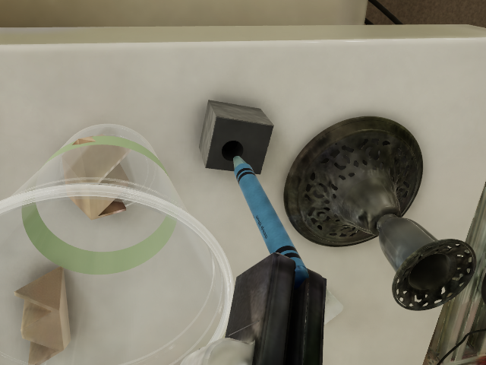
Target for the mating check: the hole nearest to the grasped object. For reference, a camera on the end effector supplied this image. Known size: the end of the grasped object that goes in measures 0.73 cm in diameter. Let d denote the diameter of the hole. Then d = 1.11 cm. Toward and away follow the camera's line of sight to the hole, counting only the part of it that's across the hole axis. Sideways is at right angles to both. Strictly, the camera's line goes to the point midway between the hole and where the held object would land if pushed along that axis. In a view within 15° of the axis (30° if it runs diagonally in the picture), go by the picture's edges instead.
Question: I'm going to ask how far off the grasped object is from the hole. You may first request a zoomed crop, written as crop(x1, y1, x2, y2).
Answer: crop(190, 80, 290, 180)
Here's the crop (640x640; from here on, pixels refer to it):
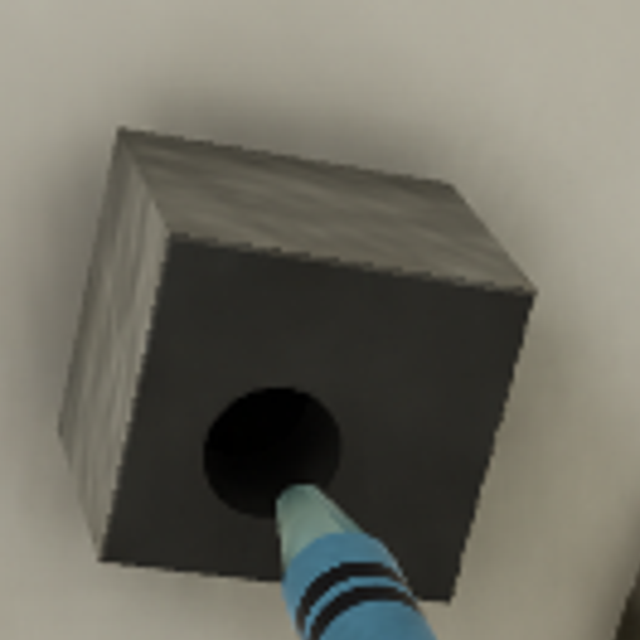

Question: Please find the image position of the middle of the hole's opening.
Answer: (272, 453)

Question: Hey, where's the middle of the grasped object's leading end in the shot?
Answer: (299, 503)

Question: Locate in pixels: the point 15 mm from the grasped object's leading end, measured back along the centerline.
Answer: (347, 600)

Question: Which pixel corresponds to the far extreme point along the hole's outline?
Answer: (300, 510)

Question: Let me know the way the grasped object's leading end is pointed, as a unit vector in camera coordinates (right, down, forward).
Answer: [-0.22, -0.47, 0.85]

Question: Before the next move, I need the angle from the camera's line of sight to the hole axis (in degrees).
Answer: 26 deg

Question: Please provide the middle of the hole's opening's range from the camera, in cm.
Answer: 20.6 cm

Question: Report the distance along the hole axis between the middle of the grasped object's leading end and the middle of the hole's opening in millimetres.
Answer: 22.5 mm

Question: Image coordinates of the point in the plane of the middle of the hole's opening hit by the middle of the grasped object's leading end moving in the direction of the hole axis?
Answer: (240, 382)

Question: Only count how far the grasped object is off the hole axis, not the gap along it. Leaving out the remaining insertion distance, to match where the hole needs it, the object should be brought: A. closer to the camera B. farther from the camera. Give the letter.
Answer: B
